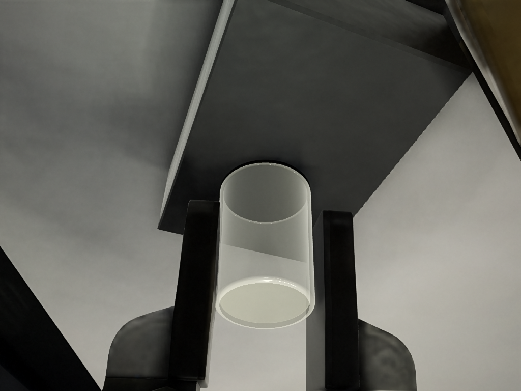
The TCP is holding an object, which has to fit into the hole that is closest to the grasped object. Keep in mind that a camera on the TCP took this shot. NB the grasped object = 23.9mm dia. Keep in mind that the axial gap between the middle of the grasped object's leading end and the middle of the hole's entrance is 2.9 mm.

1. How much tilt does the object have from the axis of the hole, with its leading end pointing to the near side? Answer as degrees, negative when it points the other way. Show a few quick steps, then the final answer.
If it were straight, the object would be seen about 47° from end-on
It's seen about 47° from end-on
Its rear end leans 47 - 47 = 0°
Answer: 0
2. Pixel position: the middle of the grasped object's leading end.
(265, 195)
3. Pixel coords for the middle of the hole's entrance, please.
(265, 192)
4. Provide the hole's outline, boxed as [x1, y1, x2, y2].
[220, 160, 310, 221]
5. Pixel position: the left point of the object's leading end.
(220, 195)
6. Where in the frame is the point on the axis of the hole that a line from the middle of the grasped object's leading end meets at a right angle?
(265, 200)
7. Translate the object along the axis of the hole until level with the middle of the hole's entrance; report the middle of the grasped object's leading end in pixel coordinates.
(265, 187)
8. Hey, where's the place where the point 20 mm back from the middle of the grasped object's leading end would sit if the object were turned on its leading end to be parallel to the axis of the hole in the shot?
(265, 257)
